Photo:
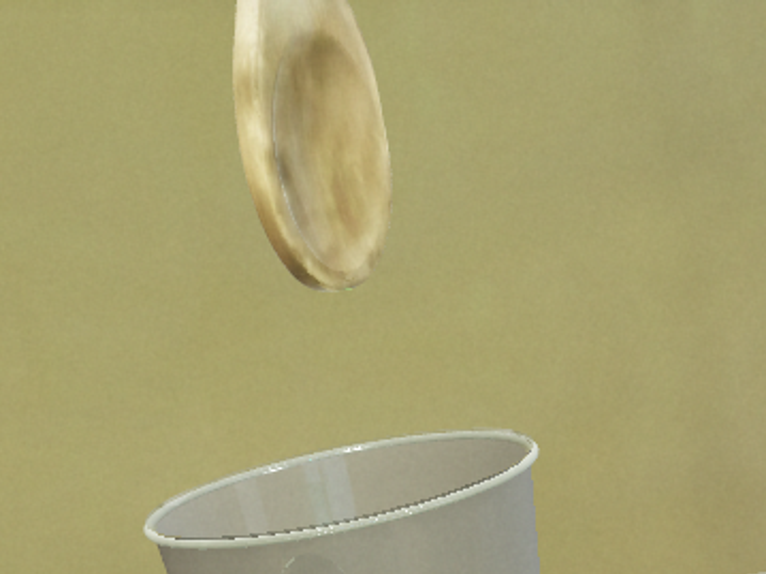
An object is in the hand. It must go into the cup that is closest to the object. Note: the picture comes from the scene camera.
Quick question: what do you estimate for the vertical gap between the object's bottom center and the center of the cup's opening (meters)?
0.0471

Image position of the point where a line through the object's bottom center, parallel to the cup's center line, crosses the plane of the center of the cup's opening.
x=380, y=478

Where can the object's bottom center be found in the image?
x=341, y=289

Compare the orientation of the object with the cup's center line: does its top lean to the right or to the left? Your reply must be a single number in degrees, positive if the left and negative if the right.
-3

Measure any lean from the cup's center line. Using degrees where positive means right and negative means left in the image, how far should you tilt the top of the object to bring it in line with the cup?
-3°

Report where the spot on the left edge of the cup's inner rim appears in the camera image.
x=149, y=522

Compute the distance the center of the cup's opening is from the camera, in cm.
135.3 cm

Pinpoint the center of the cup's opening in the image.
x=339, y=482

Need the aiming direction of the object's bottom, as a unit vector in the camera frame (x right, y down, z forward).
[0.14, 0.97, 0.19]

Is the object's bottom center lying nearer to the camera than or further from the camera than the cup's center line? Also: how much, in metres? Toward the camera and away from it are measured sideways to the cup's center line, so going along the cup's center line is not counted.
Unclear from this view: somewhere between 0.0160 m nearer and 0.0040 m nearer. A closer look or another angle would help.

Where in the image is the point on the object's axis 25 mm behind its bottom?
x=326, y=187

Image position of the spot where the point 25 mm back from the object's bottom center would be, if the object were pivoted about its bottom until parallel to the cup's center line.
x=320, y=188

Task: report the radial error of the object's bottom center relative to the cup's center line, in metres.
0.0114
